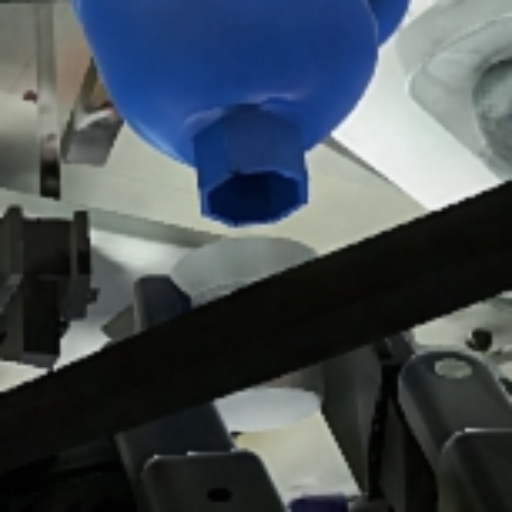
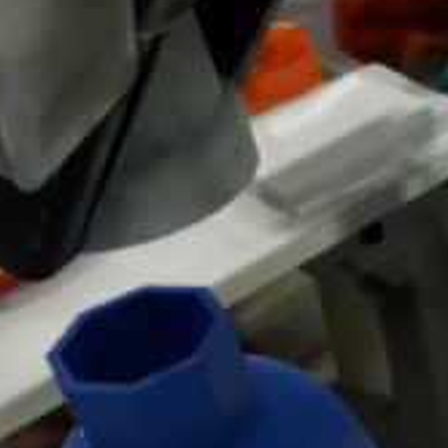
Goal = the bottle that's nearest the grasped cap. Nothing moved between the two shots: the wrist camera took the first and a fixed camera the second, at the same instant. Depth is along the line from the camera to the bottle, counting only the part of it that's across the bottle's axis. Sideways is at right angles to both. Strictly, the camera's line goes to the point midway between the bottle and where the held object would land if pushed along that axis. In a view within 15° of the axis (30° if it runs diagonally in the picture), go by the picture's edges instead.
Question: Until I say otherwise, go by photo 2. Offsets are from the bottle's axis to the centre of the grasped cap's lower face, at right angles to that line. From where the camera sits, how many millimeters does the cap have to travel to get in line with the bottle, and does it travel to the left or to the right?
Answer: 5 mm, to the left
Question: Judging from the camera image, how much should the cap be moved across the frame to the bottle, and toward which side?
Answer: 5 mm toward the left
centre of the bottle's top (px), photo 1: (254, 197)
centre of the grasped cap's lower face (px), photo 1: (246, 272)
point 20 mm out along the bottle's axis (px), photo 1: (269, 303)
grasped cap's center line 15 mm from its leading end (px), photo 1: (256, 359)
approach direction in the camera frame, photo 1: [-0.02, -0.87, 0.50]
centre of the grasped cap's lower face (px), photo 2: (136, 190)
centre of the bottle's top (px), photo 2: (137, 335)
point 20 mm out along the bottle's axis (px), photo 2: (72, 173)
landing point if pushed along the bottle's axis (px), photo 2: (184, 318)
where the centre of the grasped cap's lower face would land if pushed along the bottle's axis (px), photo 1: (235, 187)
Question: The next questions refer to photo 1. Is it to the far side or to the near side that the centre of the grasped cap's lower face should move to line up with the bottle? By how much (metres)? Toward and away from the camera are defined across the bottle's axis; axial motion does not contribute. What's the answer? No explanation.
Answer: 0.004 m to the far side
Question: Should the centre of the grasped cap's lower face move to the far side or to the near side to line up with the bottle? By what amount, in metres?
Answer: 0.004 m to the far side
